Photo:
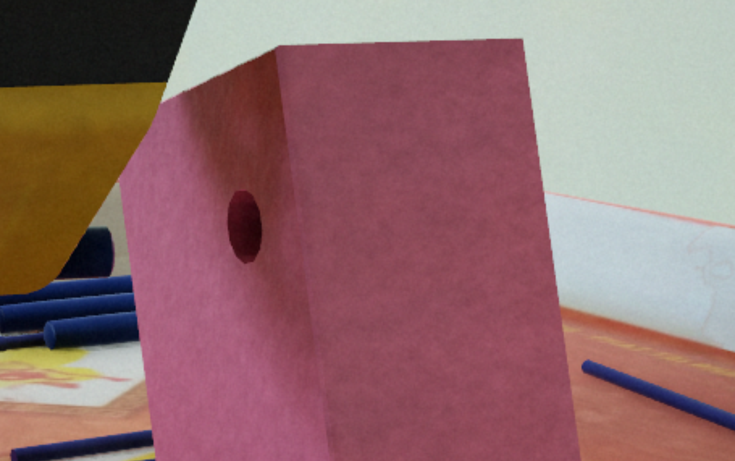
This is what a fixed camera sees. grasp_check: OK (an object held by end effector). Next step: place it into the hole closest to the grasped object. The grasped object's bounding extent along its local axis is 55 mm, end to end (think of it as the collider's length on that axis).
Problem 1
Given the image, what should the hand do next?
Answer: Tilt the object's rear end 2.3° toward the bottom of the picture and 11.7° to the near side, pivoting on its leading end. Move the object 1.9 mm toward the top of the picture and 2.3 mm to the far side. Then guide it straight in.
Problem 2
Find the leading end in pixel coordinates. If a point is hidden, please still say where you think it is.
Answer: [110, 251]
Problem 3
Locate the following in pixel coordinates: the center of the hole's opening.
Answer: [244, 226]
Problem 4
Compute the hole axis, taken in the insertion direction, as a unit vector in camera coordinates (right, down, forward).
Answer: [0.85, -0.10, 0.51]
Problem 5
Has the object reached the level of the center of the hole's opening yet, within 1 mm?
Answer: no
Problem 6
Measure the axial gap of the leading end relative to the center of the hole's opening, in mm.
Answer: 21.5 mm
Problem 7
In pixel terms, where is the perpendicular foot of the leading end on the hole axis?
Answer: [102, 237]
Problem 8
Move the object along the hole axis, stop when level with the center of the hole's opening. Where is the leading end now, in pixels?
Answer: [253, 239]
